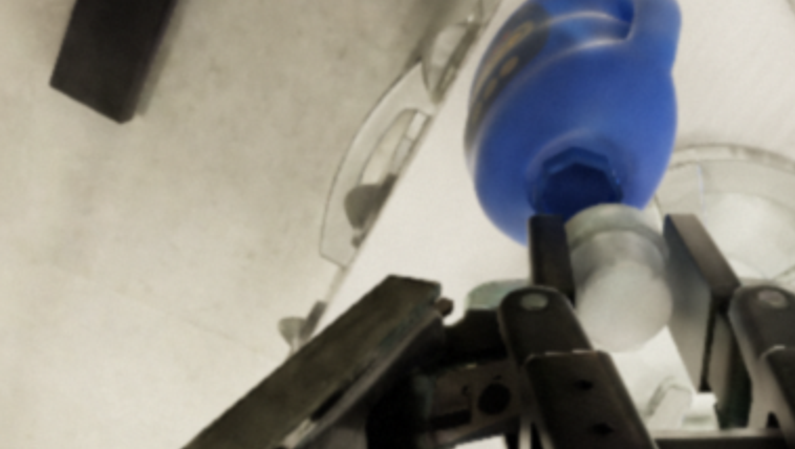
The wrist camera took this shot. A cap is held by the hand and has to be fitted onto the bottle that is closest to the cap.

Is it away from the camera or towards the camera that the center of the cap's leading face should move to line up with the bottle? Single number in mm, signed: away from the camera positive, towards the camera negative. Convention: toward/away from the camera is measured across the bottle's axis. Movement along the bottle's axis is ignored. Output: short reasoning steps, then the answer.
Leading end at [607, 253], bottle at [578, 199]
Gap along the axis ≈ 4.6 mm
Pushed straight on, it lands at [605, 244]
Its miss has a component of 49.5 px away from the camera
Scale that way ≈ 4.14 px/mm
Offset = 49.5 / 4.14 = 12.0 mm
Answer: -12.0
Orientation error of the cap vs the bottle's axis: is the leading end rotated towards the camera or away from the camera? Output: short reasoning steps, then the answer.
If it were straight, the cap would be seen about 26° from end-on
It's seen about 30° from end-on
Its rear end leans 30 - 26 = 4° away from the camera, so its leading end points towards the camera
Answer: towards
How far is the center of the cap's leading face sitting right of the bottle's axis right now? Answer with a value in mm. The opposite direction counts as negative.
4.1
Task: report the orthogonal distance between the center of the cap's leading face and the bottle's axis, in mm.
12.6 mm
